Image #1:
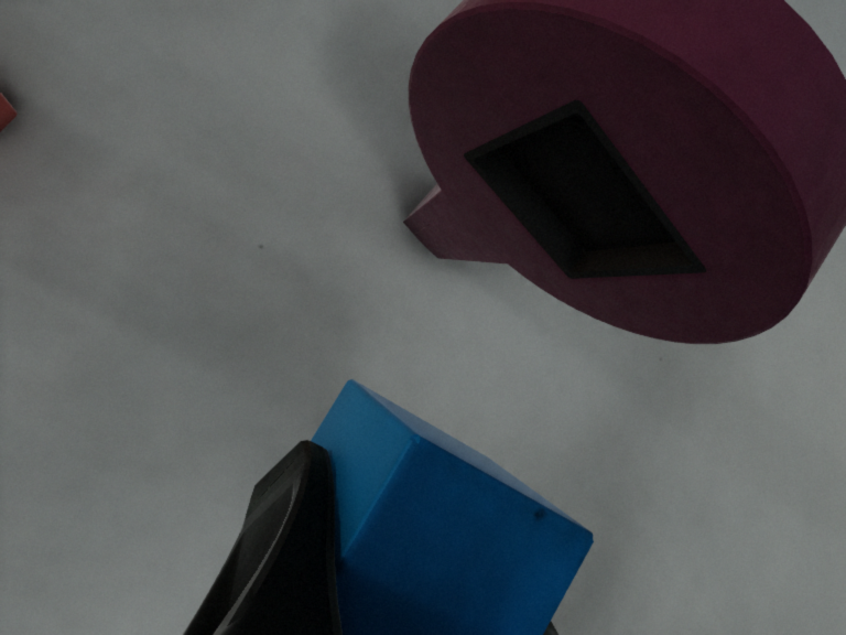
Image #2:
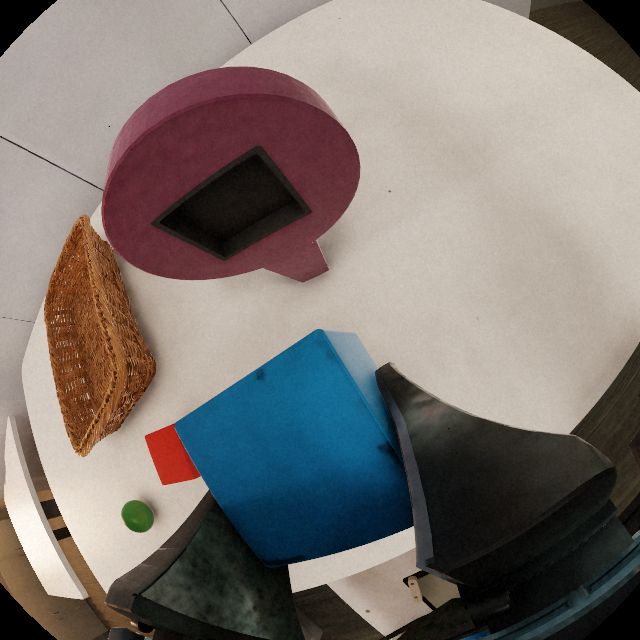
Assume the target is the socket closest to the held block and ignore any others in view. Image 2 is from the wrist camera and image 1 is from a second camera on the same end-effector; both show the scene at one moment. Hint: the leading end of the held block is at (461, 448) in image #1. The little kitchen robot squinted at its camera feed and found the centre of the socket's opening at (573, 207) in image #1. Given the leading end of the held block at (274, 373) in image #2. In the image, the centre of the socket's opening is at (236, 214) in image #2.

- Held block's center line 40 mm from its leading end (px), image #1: (372, 601)
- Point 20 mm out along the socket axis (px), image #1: (535, 256)
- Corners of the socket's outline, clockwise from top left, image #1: (472, 159), (578, 111), (693, 265), (569, 272)
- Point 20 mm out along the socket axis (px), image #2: (245, 248)
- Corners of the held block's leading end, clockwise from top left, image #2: (170, 424), (318, 325), (355, 330), (253, 395)
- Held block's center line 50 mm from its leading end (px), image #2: (357, 504)
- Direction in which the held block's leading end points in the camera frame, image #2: [-0.52, -0.83, 0.19]
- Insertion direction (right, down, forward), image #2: [-0.33, -0.91, 0.24]
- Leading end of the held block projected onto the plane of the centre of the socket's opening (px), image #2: (223, 187)
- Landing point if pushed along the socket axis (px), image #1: (635, 214)
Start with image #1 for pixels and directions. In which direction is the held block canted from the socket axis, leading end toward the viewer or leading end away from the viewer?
Toward
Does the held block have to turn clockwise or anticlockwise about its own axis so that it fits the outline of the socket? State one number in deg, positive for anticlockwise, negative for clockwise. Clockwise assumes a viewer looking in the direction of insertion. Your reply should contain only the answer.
+1
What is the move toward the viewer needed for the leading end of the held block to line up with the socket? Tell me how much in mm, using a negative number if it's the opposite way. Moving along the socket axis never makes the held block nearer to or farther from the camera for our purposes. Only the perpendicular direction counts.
-14.6
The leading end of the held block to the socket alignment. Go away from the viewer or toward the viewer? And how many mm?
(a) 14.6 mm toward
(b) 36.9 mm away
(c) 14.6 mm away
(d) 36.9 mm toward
c
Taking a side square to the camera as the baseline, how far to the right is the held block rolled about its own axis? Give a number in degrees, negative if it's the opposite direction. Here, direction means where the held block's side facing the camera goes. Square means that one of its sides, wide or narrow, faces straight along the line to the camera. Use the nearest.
+32
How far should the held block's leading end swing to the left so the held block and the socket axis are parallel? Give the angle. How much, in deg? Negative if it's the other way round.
-7
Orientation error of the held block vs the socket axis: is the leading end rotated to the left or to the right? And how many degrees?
Left, 7°
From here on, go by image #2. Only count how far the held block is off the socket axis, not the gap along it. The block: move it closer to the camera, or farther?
Farther
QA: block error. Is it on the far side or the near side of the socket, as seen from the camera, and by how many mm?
Near side, 20.8 mm
